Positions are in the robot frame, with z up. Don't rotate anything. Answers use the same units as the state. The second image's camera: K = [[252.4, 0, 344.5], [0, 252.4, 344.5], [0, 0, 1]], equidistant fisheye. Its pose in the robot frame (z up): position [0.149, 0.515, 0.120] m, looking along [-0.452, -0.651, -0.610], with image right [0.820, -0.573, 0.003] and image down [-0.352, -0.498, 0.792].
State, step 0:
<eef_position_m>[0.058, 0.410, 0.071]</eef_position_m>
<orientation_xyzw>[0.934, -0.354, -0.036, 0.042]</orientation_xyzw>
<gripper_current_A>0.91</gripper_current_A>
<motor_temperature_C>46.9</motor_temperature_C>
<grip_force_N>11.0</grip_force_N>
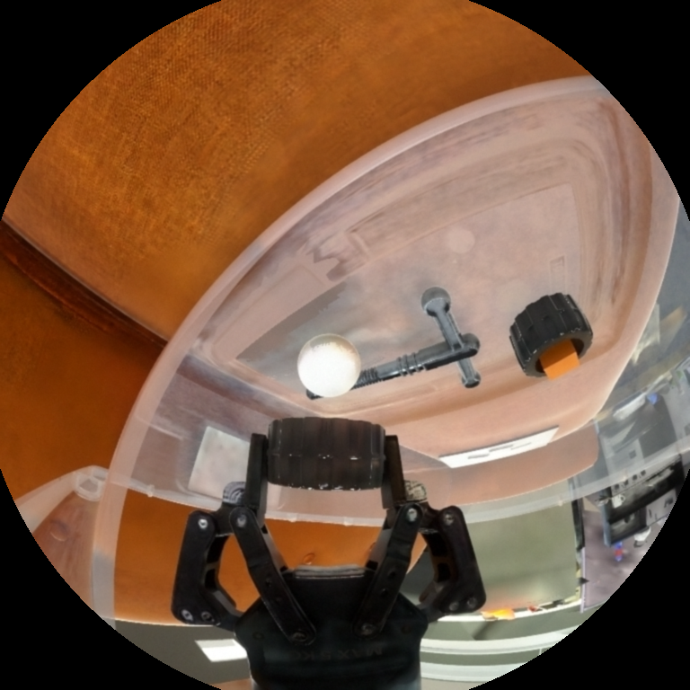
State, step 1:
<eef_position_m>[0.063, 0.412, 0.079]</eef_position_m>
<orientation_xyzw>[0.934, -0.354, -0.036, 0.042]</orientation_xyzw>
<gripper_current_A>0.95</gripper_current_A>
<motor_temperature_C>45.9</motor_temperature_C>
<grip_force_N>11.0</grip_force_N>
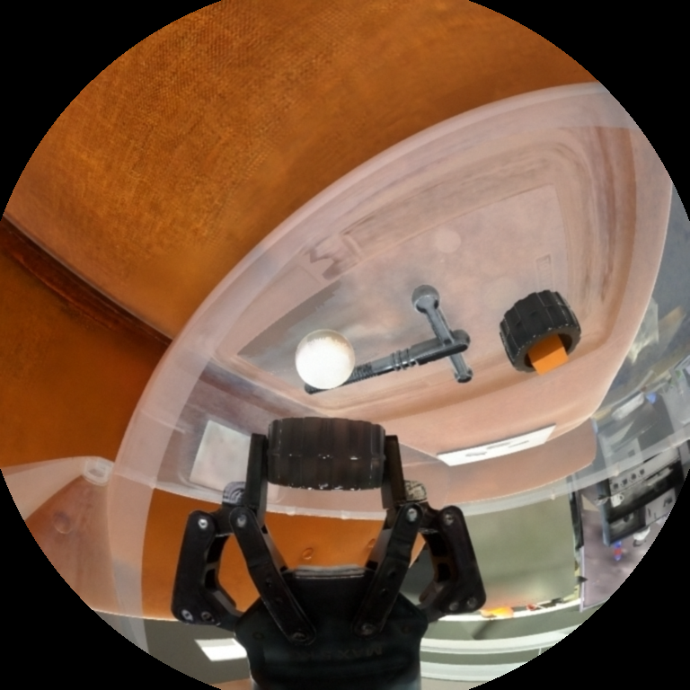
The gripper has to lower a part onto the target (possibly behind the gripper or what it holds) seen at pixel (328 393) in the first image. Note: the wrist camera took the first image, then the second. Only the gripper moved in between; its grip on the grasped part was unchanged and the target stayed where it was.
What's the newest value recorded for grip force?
11.0 N
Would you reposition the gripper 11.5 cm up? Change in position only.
[0.000, 0.000, 0.115]
